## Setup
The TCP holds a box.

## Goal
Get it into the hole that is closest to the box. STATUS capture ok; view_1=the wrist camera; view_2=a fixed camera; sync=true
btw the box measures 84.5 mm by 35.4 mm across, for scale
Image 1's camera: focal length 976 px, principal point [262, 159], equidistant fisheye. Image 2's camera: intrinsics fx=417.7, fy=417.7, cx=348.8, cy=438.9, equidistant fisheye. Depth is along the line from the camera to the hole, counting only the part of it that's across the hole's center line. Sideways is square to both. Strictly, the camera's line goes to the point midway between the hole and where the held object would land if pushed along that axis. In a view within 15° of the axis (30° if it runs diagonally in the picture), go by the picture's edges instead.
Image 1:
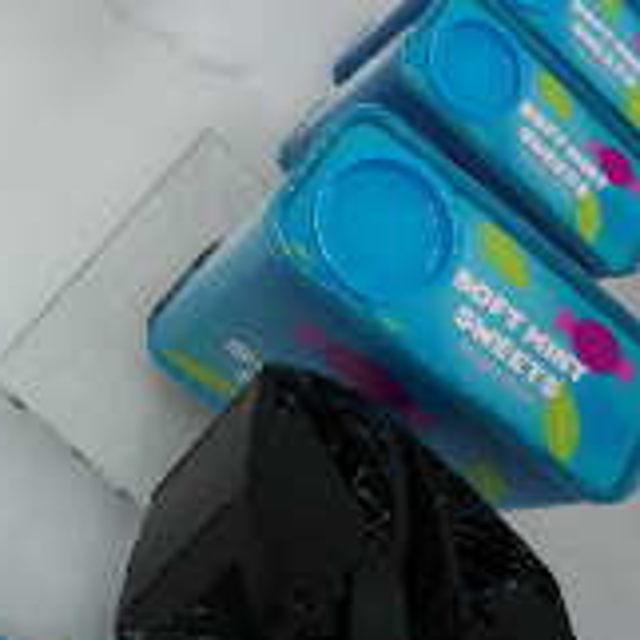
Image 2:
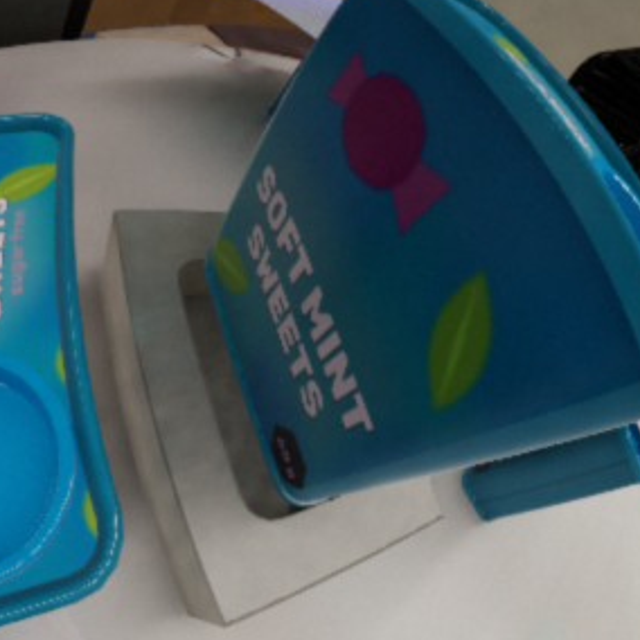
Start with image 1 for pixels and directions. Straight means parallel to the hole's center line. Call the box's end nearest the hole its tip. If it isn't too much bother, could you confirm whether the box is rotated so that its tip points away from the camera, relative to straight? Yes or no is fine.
No
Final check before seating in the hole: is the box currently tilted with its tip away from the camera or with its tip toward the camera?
It is tilted with its tip 2° toward the camera.
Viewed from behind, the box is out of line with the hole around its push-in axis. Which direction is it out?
Counterclockwise
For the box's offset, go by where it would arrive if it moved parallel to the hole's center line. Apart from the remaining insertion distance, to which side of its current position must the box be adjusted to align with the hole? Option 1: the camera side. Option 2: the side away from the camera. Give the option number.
2
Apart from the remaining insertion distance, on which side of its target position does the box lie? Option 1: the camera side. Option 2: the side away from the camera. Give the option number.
1
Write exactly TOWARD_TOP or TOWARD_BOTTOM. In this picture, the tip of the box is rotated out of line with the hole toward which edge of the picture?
TOWARD_BOTTOM
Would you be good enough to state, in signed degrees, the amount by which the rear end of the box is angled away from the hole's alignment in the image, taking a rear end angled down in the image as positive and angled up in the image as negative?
-7°
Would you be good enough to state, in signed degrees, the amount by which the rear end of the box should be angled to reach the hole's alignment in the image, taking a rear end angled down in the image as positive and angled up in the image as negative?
+7°
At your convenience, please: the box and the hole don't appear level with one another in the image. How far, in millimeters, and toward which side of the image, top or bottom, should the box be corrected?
Toward the top, 2 mm
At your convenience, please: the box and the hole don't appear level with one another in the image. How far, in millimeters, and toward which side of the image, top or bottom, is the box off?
Toward the bottom, 2 mm
